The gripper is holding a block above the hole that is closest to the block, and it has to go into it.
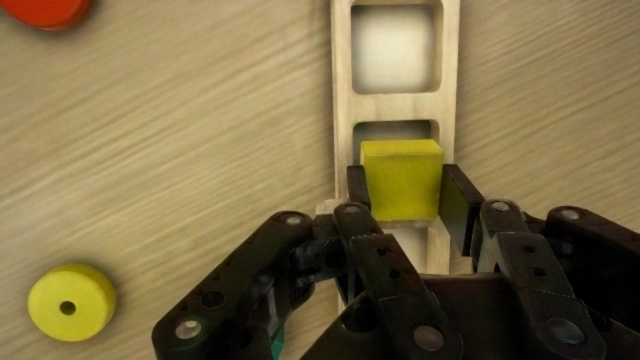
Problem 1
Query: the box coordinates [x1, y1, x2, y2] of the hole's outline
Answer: [352, 119, 440, 207]
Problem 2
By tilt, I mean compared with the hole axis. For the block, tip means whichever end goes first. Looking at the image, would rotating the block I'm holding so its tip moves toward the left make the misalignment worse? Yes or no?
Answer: No
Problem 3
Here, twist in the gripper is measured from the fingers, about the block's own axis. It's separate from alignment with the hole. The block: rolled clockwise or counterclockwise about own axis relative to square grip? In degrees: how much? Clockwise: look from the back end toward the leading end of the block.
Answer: 0 degrees
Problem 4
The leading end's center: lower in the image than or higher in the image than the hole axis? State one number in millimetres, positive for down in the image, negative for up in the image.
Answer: 3.2
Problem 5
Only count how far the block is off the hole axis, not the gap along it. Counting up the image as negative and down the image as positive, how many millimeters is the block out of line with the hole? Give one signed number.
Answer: +3.2 mm
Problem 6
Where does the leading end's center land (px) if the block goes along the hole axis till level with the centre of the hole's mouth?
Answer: [393, 170]
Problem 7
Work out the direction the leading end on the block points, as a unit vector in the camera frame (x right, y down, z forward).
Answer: [0.00, -0.40, 0.91]
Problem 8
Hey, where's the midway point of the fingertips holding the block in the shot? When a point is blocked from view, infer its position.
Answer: [399, 185]
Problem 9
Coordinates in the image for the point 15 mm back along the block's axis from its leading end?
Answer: [401, 186]
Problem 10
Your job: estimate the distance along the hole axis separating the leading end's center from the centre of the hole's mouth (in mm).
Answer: 4.0 mm
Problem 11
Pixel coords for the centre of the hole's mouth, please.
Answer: [396, 163]
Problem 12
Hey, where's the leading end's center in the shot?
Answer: [395, 172]
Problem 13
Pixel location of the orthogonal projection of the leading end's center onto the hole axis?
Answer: [398, 165]
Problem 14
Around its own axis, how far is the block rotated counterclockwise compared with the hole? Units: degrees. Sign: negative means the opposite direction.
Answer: 0
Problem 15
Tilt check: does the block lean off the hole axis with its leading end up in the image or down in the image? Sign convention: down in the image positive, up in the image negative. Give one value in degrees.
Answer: -11
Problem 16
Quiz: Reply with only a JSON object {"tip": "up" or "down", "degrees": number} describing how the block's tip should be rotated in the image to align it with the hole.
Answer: {"tip": "down", "degrees": 11}
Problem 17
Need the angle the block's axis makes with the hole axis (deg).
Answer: 12 degrees
